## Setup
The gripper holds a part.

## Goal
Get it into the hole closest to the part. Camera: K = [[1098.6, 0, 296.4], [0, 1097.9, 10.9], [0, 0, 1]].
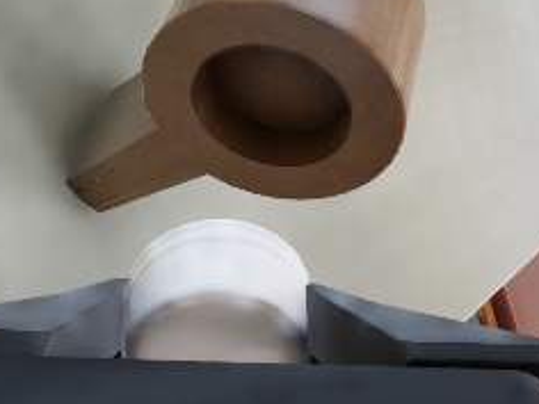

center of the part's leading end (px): [219, 292]
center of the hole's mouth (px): [270, 108]
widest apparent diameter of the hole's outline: 166 px
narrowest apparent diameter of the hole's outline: 116 px
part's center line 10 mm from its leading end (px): [218, 331]
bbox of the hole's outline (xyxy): [190, 44, 351, 166]
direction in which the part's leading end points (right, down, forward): [-0.05, -0.43, 0.90]
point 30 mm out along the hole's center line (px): [230, 226]
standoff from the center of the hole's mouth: 36.9 mm
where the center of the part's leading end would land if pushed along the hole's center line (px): [268, 142]
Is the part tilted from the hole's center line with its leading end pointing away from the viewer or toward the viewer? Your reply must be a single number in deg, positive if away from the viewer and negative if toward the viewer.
17
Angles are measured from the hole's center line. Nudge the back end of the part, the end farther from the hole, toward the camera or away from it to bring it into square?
Away from it
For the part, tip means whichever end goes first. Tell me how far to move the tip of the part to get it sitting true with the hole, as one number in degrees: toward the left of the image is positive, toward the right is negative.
-11°
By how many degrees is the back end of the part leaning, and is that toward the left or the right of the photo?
11°, toward the right.
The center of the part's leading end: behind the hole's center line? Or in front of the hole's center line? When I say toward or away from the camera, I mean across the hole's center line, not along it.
behind
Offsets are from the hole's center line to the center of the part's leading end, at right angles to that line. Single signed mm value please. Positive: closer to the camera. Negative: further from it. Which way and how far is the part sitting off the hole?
-9.3
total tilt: 20 deg
